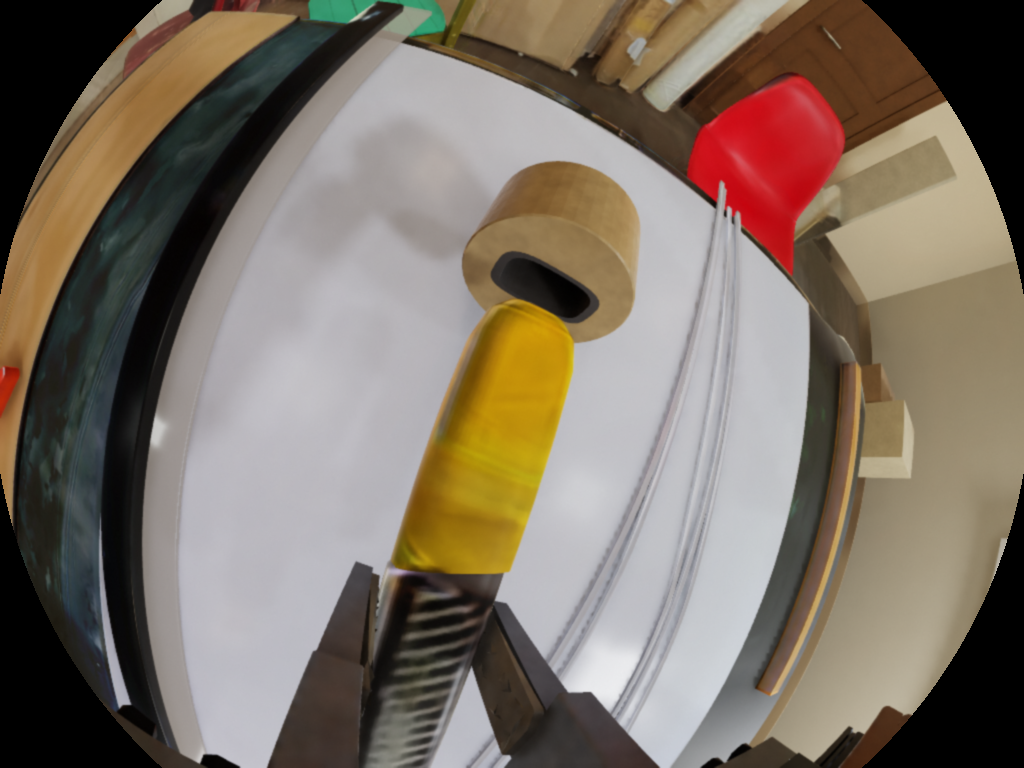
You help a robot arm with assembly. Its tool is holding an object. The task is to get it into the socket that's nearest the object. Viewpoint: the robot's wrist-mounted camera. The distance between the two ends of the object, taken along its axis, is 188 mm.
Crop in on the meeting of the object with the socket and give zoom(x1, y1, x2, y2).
zoom(250, 180, 810, 740)
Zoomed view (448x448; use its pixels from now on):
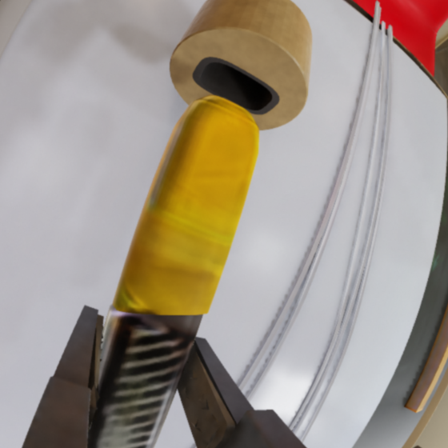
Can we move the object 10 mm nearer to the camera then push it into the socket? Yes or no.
No. That move goes the wrong way. Tilt the object's back end 8 degrees nearer to the camera, pivoting on its leading end. Shift the object 10 mm further from the camera. Then slide it straight in.
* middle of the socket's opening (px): [235, 87]
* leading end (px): [229, 103]
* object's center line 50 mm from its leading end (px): [182, 246]
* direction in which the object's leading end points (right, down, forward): [0.29, -0.90, 0.33]
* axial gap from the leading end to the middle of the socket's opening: 18 mm
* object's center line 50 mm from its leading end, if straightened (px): [181, 243]
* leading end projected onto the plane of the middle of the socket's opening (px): [240, 70]
